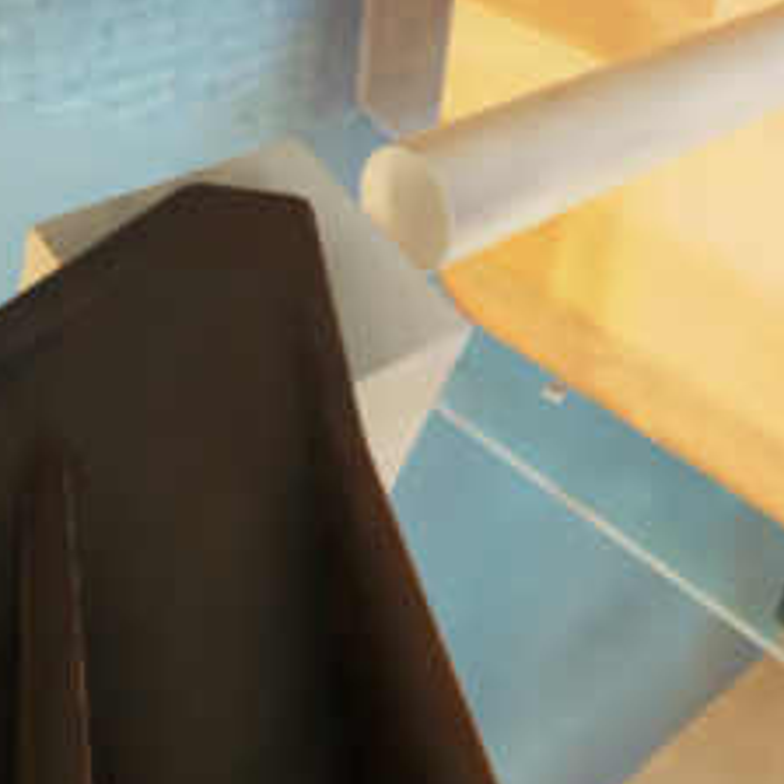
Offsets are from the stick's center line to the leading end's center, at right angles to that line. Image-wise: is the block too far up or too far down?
Too far down
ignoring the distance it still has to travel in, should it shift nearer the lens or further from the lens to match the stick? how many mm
further from the lens, 2.0 mm
